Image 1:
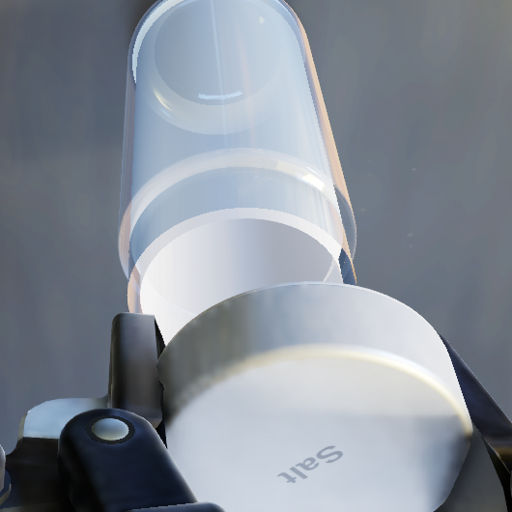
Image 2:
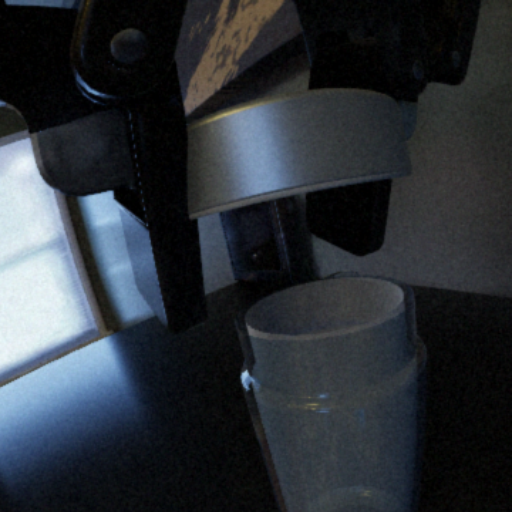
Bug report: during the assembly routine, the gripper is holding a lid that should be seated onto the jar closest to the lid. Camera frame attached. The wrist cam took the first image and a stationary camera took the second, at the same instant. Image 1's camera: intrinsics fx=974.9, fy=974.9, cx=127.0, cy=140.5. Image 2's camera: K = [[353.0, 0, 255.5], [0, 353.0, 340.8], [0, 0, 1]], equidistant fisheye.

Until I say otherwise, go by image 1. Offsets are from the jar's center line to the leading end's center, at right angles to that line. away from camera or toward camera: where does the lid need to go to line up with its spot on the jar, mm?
away from camera, 2.4 mm
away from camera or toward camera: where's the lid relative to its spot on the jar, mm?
toward camera, 2.4 mm
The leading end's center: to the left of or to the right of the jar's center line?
Right
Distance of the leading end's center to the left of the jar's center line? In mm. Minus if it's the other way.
-7.3
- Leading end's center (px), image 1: [299, 389]
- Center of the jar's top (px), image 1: [237, 253]
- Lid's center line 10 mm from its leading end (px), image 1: [308, 445]
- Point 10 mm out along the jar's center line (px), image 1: [240, 292]
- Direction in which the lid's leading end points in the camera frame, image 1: [0.02, -0.57, 0.82]
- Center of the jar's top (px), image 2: [330, 347]
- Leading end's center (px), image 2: [290, 194]
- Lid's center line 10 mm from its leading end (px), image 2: [277, 142]
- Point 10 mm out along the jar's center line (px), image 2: [324, 306]
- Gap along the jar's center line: 34.8 mm
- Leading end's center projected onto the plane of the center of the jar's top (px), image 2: [322, 364]
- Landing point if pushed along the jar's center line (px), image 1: [276, 239]
